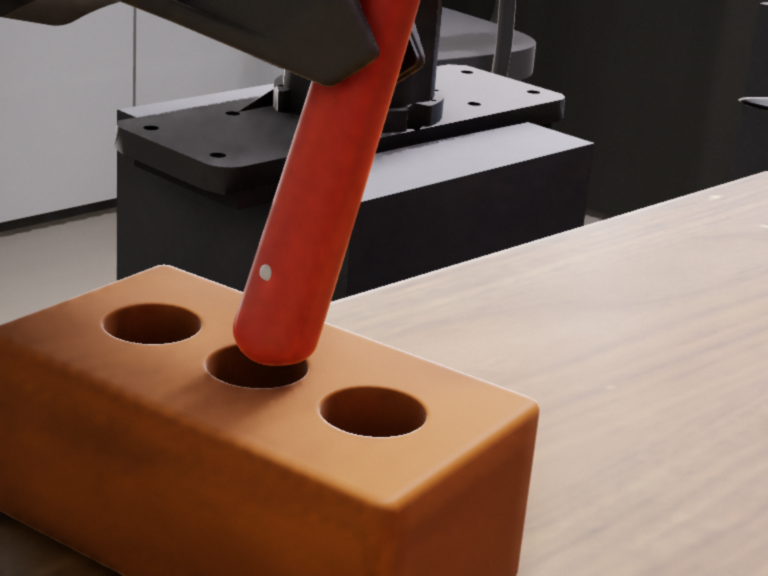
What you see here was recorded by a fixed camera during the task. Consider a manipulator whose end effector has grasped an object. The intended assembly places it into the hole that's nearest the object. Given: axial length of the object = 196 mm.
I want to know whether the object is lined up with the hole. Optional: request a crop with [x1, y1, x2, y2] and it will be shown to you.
[0, 80, 420, 500]
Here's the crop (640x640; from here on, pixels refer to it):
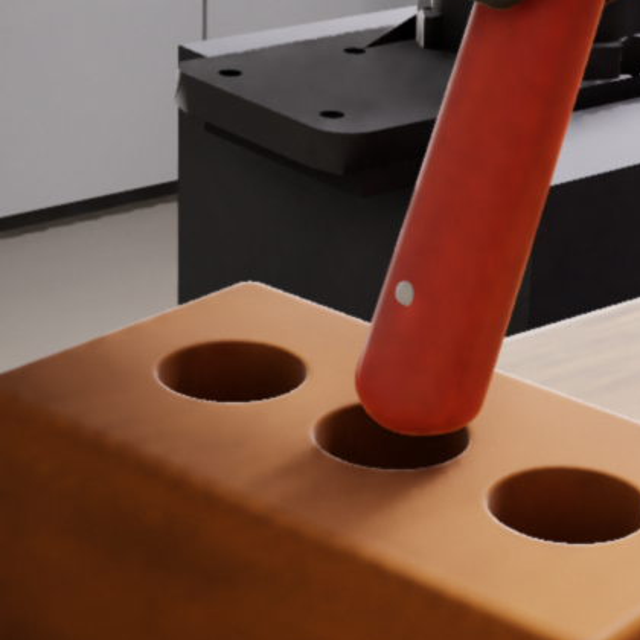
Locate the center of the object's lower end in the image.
[407, 426]
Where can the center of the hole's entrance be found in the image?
[391, 434]
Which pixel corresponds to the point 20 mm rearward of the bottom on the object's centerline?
[443, 281]
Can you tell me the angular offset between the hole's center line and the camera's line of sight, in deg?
64
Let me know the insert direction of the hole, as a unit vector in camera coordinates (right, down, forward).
[-0.07, 0.92, 0.38]
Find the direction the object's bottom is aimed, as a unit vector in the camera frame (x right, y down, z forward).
[-0.25, 0.92, 0.29]
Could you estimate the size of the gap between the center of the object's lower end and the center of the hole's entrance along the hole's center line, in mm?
1.9
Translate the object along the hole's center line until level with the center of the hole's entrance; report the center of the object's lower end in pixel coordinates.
[406, 439]
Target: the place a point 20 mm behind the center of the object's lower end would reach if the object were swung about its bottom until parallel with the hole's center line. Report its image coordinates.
[414, 280]
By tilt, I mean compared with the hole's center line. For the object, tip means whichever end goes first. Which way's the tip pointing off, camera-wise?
Toward the camera.
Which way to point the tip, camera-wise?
Away from the camera.
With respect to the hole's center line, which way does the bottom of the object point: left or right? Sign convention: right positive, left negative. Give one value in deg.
-10
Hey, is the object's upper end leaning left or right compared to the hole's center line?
Right
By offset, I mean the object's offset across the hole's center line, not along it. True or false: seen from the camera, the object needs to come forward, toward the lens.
False
